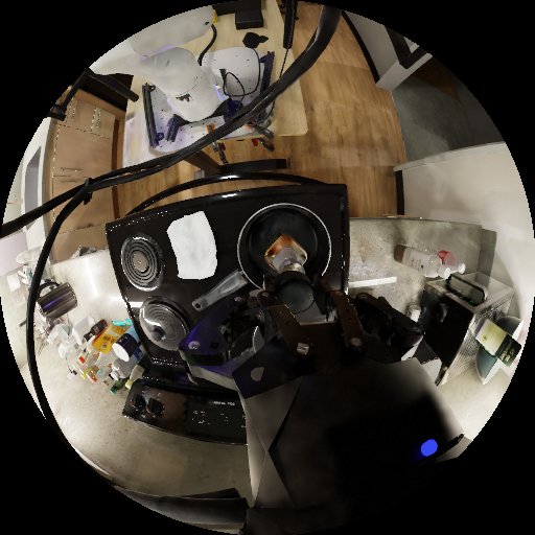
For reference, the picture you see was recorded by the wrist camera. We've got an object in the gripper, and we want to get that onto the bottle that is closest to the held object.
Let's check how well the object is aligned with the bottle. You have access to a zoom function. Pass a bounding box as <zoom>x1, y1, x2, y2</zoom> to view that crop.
<zoom>230, 220, 340, 330</zoom>
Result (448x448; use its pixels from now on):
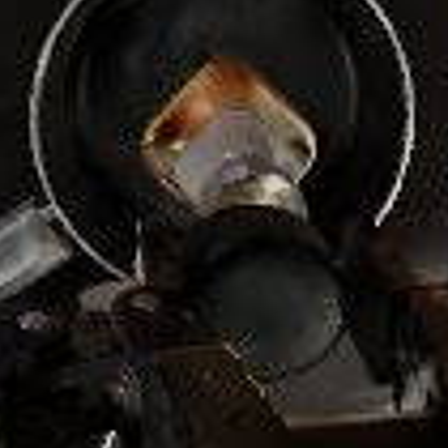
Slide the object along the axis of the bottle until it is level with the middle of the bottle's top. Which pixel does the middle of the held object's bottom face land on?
[230, 191]
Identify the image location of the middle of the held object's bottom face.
[252, 276]
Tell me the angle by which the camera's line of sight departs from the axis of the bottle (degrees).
20°
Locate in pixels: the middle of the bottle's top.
[256, 219]
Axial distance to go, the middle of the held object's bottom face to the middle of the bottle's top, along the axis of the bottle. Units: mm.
Hard to tell at this size: roughly 56 to 82 mm. A closer look would settle it.
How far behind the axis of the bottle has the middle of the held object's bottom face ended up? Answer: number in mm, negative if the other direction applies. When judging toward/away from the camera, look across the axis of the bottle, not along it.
-11.8
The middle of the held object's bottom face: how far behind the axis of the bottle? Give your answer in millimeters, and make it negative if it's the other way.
-11.8
